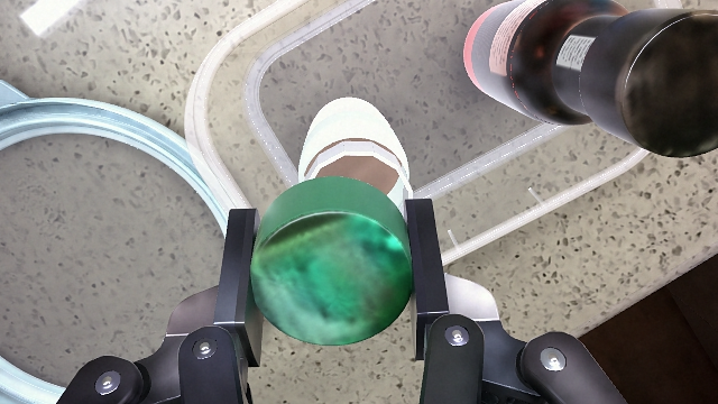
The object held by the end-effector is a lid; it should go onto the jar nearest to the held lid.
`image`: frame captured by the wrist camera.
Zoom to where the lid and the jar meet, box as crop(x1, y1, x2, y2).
crop(220, 110, 460, 350)
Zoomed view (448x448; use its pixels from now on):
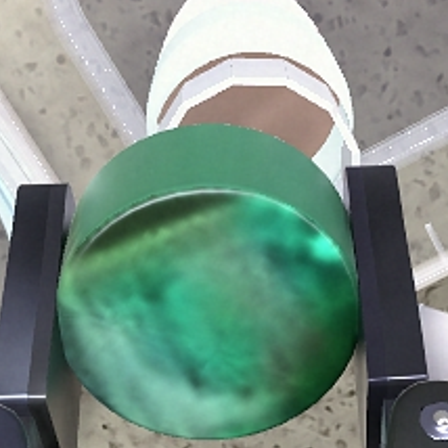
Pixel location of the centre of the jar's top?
(256, 177)
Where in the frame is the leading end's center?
(211, 251)
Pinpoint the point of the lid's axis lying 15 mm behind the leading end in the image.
(209, 313)
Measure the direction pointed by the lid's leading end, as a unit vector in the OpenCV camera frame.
[-0.02, -0.48, 0.88]
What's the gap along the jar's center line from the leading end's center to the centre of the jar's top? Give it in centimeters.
2.89 cm
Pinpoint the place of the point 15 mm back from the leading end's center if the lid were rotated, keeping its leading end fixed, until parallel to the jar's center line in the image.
(210, 295)
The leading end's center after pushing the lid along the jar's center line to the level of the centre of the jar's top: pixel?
(213, 187)
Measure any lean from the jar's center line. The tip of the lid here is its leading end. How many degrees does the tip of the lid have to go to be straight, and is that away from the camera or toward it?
10.6°, away from the camera
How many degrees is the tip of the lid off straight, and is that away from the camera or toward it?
10.6°, toward the camera
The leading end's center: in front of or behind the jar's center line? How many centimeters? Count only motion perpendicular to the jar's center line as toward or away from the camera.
Behind, 0.15 cm
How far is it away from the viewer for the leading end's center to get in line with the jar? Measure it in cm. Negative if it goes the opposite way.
-0.15
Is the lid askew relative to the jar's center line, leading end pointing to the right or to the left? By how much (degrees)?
Right, 0.9°
